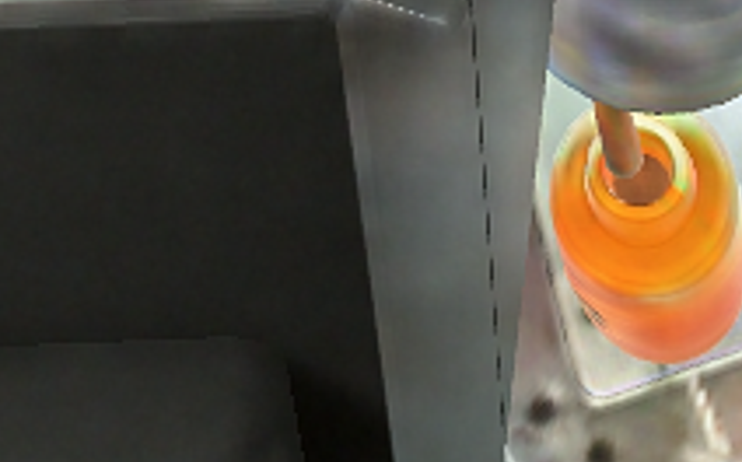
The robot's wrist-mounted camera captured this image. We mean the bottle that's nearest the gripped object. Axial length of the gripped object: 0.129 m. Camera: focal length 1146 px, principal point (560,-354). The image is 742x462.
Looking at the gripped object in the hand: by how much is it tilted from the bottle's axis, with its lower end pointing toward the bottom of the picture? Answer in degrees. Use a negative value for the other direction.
1
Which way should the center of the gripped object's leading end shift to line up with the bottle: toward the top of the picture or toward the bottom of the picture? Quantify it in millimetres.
up, 6.8 mm
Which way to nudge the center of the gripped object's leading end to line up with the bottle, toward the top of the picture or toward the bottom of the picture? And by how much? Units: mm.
up, 6.8 mm
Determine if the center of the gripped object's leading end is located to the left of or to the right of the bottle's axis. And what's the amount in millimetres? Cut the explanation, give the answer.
left, 0.7 mm
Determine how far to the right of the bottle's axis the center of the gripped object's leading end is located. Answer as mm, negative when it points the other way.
-0.7
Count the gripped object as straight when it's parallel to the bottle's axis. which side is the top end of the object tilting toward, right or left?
right
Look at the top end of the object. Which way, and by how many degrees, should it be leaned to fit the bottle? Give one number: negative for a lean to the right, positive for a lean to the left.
+6°
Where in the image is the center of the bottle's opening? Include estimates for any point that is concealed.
(636,165)
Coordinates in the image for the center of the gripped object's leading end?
(623,159)
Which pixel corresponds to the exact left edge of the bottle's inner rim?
(600,166)
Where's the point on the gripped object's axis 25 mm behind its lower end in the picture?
(627,114)
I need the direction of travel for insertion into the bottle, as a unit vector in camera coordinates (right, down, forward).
[0.12, 0.62, 0.78]
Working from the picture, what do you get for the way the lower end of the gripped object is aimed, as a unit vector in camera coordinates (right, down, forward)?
[0.02, 0.63, 0.77]
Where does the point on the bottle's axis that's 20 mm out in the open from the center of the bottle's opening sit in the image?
(630,136)
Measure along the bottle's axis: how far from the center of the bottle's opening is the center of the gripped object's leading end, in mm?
Hard to tell from nearly end-on: about 21 to 47 mm. A look from the side would settle it.
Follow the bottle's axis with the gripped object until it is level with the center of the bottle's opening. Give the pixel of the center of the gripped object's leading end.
(634,201)
